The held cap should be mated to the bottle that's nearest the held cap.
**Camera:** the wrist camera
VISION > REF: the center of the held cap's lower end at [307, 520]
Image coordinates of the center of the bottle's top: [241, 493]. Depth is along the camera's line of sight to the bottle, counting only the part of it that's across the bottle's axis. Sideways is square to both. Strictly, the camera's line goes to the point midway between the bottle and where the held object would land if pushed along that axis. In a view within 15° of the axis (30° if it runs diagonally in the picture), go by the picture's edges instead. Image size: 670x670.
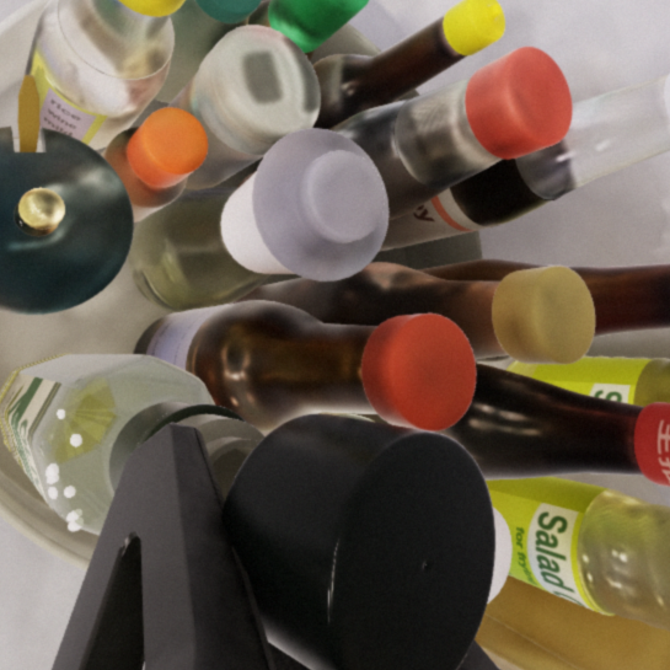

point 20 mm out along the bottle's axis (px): [294, 519]
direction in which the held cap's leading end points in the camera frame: [-0.67, 0.08, 0.73]
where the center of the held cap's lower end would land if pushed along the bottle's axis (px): [235, 486]

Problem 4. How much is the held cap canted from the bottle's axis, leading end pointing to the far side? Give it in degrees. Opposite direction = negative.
-10

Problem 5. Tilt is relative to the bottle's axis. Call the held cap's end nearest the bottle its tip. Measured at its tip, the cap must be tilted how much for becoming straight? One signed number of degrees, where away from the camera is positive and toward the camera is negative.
+10°

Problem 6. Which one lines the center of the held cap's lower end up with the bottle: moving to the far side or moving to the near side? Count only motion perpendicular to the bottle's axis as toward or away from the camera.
far side
